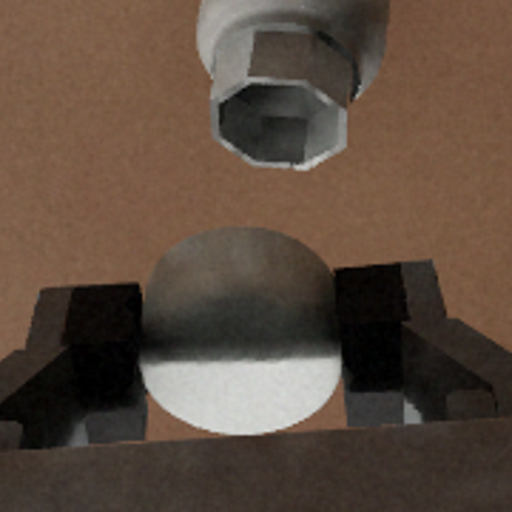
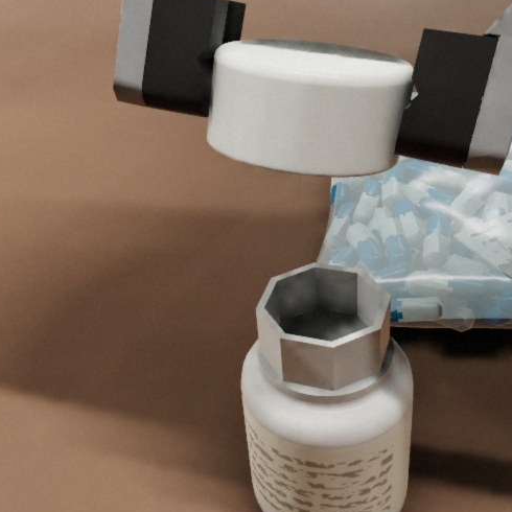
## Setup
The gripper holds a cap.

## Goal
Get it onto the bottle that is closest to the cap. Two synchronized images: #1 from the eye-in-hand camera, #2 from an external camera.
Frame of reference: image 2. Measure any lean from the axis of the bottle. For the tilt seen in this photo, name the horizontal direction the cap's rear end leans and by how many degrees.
Right, 10.4°

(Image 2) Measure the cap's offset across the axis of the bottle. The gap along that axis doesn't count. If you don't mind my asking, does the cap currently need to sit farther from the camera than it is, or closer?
farther

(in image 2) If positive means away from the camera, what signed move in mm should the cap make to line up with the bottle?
+2.2 mm

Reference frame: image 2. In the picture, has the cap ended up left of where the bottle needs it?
Yes

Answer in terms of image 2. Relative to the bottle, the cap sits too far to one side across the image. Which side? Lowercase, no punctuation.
left

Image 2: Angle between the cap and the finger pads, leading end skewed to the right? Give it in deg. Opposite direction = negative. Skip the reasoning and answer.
2.0

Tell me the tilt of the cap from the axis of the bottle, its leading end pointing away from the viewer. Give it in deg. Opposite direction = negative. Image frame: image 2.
-13.0
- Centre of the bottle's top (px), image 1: (278, 125)
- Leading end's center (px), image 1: (242, 301)
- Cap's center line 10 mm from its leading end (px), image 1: (240, 346)
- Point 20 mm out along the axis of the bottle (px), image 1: (264, 221)
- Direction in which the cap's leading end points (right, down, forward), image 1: [0.03, -0.59, 0.81]
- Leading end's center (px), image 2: (300, 147)
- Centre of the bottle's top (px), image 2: (322, 302)
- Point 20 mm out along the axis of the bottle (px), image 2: (320, 209)
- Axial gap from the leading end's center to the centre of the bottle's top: 33.1 mm
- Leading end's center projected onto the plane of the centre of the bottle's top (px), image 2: (308, 310)
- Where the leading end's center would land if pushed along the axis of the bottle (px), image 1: (267, 135)

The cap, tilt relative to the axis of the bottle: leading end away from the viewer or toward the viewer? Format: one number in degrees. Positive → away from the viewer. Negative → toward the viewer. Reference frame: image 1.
16.0

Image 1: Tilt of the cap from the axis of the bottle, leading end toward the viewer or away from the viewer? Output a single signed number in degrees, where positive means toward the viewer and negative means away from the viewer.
-16.0
